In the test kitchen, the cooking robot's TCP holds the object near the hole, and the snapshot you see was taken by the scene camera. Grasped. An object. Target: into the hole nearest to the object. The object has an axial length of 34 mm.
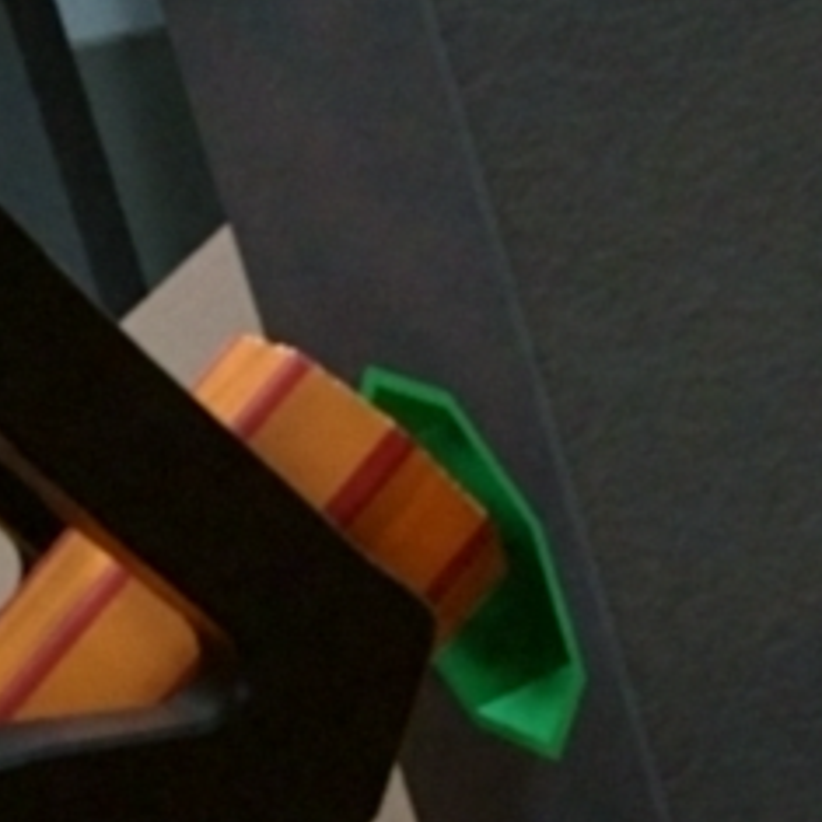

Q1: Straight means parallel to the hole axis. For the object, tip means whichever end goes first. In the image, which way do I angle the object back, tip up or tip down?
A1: Tip down

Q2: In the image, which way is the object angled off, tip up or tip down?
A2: Tip up

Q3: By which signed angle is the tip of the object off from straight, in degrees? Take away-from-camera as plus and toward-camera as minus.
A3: -10.5°

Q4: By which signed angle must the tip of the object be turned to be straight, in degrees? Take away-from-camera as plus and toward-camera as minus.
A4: +10.5°

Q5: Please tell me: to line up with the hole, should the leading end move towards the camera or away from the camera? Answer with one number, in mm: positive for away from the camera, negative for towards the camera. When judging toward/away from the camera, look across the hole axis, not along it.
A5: +6.7

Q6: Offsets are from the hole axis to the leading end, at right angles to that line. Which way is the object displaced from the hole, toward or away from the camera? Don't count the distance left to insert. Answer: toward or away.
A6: toward
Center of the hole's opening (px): [462, 563]
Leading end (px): [374, 450]
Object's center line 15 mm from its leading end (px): [220, 631]
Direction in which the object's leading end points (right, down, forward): [0.65, -0.76, 0.08]
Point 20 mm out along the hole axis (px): [195, 691]
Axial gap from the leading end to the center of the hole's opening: 4.8 mm
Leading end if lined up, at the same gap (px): [398, 593]
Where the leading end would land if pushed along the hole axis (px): [439, 419]
